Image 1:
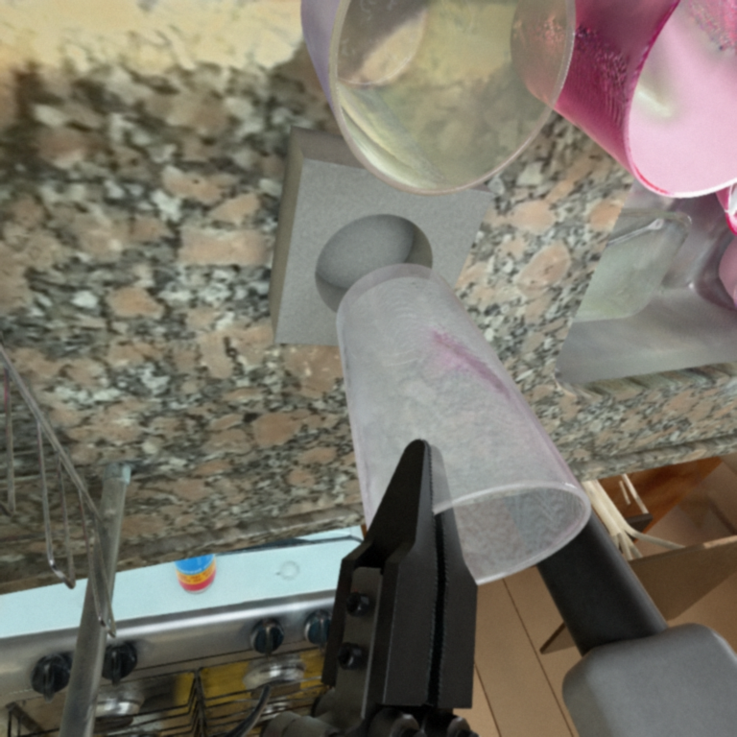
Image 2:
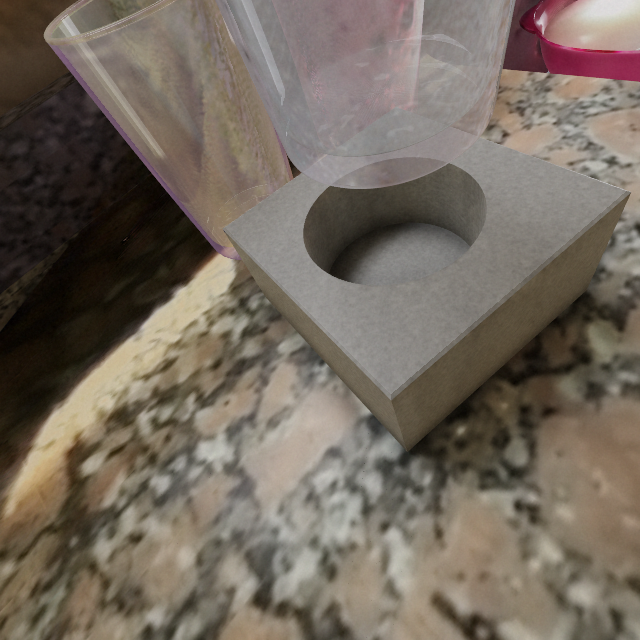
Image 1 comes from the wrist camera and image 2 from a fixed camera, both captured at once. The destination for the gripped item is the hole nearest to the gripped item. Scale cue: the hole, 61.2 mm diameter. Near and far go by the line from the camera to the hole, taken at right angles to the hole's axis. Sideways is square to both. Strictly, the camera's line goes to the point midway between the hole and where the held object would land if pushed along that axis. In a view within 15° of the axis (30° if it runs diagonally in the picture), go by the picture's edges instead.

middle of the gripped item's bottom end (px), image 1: (394, 312)
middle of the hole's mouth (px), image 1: (375, 272)
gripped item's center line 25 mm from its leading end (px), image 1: (408, 348)
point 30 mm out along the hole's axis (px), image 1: (390, 305)
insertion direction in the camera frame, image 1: [-0.23, -0.66, 0.71]
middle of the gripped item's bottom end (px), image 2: (383, 121)
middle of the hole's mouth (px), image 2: (389, 214)
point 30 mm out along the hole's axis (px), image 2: (375, 132)
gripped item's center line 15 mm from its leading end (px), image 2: (376, 63)
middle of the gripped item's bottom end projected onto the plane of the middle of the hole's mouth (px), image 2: (396, 213)
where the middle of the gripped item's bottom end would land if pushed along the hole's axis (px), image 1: (377, 275)
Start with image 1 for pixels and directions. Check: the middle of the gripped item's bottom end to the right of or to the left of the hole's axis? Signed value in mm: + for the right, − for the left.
0.2
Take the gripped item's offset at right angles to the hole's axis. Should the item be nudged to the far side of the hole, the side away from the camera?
No
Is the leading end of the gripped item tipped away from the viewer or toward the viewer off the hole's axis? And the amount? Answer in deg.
1.3° toward
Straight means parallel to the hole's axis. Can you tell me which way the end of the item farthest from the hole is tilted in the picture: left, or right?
Left
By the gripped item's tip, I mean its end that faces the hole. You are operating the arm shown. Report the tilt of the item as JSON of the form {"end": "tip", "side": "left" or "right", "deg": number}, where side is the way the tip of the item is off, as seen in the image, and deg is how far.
{"end": "tip", "side": "right", "deg": 2.8}
